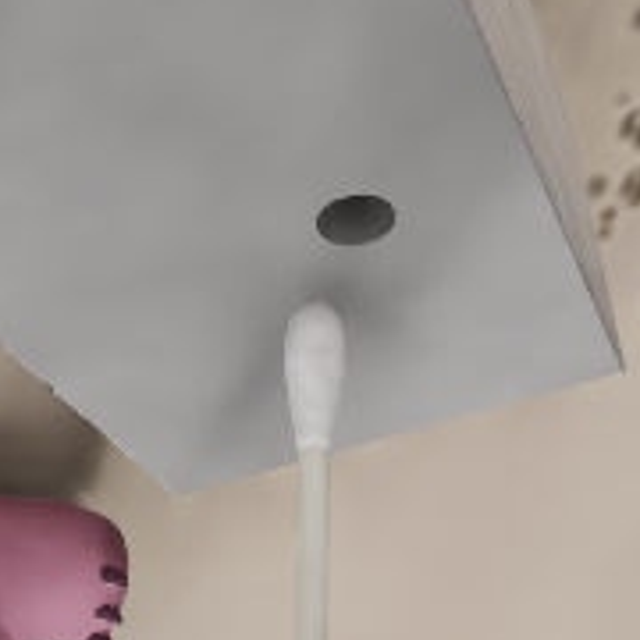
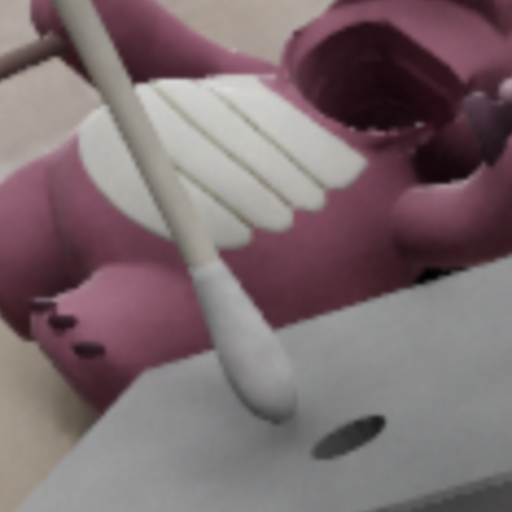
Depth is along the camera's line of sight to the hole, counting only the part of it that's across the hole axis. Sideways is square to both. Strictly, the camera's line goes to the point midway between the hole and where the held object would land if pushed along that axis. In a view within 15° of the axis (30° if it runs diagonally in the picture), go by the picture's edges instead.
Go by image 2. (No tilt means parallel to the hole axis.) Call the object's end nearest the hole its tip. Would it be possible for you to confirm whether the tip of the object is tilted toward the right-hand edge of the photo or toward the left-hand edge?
It is tilted toward the left-hand edge.

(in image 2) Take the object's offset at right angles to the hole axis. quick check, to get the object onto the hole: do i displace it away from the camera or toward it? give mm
toward the camera, 9.6 mm

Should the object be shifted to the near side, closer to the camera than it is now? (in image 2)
Yes

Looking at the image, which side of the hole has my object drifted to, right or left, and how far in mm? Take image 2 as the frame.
Left, 3.7 mm

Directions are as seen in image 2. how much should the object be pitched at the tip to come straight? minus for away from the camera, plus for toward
-6.0°
